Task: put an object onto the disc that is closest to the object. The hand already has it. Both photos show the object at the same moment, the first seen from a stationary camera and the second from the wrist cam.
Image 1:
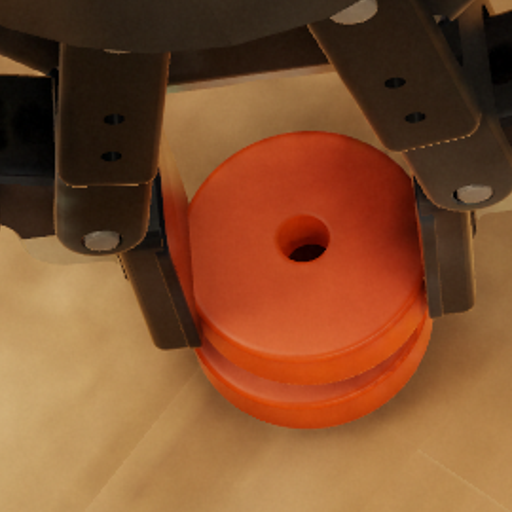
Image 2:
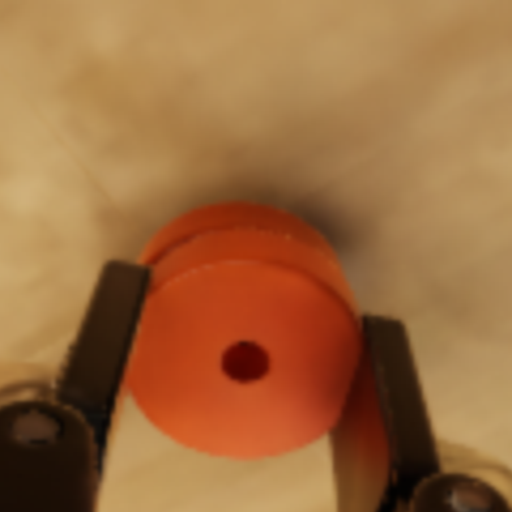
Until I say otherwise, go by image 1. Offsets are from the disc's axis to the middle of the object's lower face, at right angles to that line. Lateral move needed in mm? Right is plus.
-1.6 mm
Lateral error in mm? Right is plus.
1.6 mm
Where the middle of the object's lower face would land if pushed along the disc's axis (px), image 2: x=247, y=320
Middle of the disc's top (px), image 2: x=236, y=328
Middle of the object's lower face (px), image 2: x=247, y=329
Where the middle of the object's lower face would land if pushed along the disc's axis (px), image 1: x=312, y=278
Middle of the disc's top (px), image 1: x=304, y=291
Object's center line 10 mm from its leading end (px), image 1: x=304, y=242
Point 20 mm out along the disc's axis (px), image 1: x=289, y=236
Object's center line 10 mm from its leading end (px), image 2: x=244, y=365
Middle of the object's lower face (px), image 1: x=311, y=271
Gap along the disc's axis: 2.5 mm
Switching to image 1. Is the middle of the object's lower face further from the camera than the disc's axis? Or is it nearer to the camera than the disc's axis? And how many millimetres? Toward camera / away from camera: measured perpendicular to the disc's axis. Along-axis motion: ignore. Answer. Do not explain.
Further, 1.6 mm
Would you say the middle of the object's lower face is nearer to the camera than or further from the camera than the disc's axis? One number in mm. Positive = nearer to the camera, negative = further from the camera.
-1.6
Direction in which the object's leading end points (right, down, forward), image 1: [0.11, 0.40, 0.91]
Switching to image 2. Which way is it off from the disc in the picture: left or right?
Right
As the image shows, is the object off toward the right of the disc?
Yes
